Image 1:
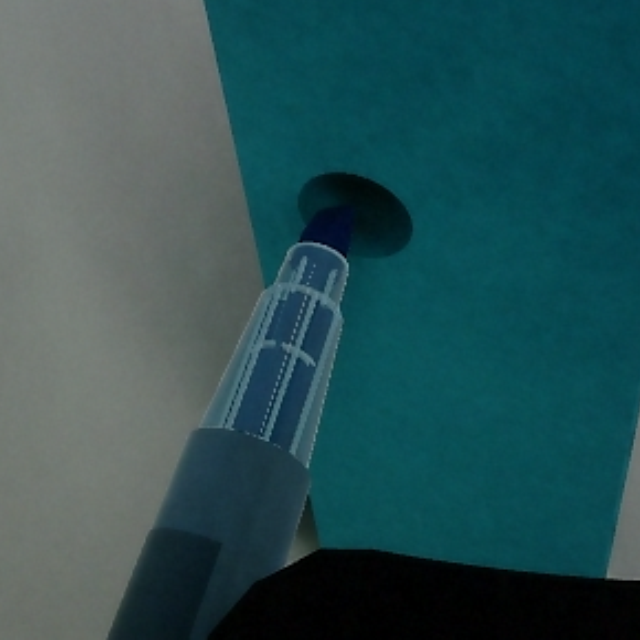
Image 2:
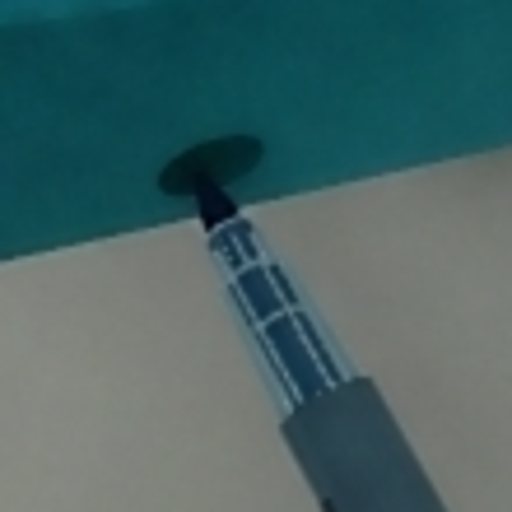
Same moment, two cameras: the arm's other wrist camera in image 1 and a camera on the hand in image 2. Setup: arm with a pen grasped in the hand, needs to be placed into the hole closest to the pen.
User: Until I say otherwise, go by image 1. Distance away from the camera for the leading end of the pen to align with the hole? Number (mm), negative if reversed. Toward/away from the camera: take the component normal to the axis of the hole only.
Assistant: 1
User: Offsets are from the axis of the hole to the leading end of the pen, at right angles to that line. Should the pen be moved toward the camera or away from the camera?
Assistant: away from the camera
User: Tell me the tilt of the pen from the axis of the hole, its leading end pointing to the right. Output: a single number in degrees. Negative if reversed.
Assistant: -4
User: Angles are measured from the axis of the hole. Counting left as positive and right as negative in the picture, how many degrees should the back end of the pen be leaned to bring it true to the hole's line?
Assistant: 4°
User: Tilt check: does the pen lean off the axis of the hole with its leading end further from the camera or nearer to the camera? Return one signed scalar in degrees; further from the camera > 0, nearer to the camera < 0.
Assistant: -6
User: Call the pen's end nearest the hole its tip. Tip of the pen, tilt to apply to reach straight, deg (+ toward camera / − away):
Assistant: -6°
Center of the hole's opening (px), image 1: [354, 216]
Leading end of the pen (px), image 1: [337, 208]
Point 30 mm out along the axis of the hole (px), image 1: [237, 478]
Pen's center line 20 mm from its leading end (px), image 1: [274, 387]
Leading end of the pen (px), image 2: [199, 180]
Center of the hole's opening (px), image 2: [211, 167]
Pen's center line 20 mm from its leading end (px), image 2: [291, 344]
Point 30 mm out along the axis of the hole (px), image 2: [319, 434]
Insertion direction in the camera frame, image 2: [-0.37, -0.92, 0.12]
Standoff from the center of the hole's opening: 0 mm
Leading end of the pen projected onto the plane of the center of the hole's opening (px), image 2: [197, 176]
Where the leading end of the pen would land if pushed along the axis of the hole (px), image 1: [338, 205]
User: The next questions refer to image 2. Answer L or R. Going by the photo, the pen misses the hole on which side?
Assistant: L
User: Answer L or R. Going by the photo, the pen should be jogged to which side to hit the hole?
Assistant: R
